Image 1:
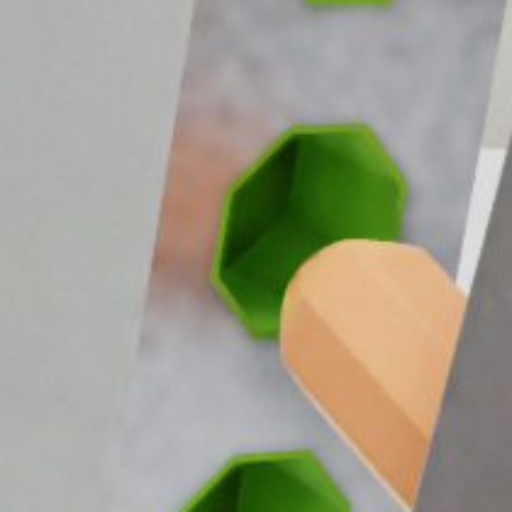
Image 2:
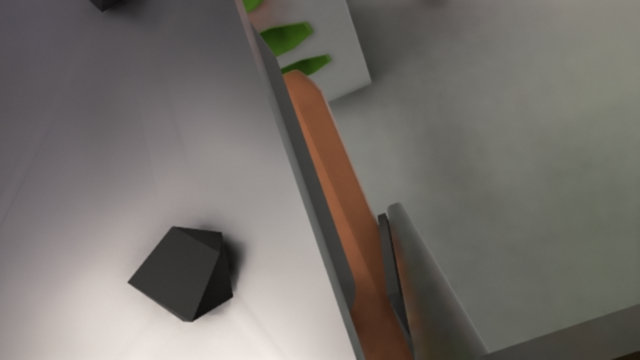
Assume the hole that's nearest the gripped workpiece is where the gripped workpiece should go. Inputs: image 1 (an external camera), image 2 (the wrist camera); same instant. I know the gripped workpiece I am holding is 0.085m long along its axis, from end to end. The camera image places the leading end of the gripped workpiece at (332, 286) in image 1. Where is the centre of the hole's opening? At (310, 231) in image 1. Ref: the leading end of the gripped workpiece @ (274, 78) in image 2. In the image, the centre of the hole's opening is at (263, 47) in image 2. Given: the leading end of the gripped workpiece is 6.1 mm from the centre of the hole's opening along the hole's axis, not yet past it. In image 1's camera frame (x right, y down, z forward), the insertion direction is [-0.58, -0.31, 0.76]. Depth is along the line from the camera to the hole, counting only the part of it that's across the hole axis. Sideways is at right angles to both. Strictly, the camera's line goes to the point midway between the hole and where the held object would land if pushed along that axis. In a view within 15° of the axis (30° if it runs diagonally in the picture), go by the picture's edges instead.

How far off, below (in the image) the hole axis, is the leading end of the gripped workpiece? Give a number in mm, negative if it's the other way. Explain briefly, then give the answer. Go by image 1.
Leading end at (332, 286), hole at (310, 231)
Gap along the axis ≈ 6.1 mm
Pushed straight in, it lands at (296, 265)
Its miss has a component of 36.2 px toward the bottom of the picture
Scale that way ≈ 10.33 px/mm
Offset = 36.2 / 10.33 = 3.5 mm
Answer: 3.5
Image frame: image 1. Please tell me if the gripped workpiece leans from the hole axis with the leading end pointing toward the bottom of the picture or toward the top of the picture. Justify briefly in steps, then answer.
Leading end at (332, 286)
10 mm back along its center line: (384, 345)
If it were straight, that would be at (392, 321)
The difference has a component of 24.3 px toward the bottom of the picture
At about 10.57 px/mm, that's 24.3 / 10.57 = 2.3 mm
Its rear end leans asin(2.3 / 10) = 13° that way, so its leading end points toward the top of the picture
Answer: up
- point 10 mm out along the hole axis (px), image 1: (368, 265)
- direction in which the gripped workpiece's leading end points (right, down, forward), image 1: [-0.51, -0.54, 0.67]
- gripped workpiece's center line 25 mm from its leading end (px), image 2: (318, 181)
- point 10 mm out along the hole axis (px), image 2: (281, 91)
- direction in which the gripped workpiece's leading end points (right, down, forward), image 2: [-0.39, -0.89, -0.23]
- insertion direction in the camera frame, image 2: [-0.37, -0.93, 0.02]
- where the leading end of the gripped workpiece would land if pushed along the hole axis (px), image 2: (263, 52)
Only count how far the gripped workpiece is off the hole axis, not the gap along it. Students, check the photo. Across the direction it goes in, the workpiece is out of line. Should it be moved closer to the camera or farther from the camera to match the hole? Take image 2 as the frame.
Closer
